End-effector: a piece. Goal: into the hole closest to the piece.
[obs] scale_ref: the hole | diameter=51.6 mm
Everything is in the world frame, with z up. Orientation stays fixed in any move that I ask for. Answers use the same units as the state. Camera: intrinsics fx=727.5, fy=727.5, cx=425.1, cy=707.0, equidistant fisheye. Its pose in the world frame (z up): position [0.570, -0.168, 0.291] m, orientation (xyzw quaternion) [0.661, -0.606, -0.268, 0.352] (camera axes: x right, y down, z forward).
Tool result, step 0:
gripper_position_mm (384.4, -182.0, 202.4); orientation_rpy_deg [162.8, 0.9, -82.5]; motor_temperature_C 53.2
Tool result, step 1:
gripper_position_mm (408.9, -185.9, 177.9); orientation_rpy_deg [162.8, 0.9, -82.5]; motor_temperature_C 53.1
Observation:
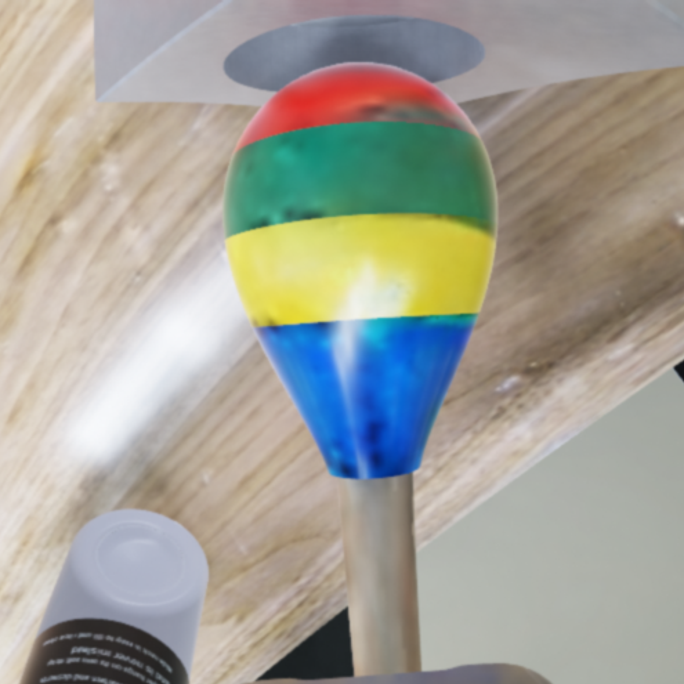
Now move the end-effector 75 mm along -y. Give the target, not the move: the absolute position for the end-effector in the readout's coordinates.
(408.9, -260.9, 177.9)
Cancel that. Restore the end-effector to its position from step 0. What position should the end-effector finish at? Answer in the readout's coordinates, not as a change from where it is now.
(384.4, -182.0, 202.4)
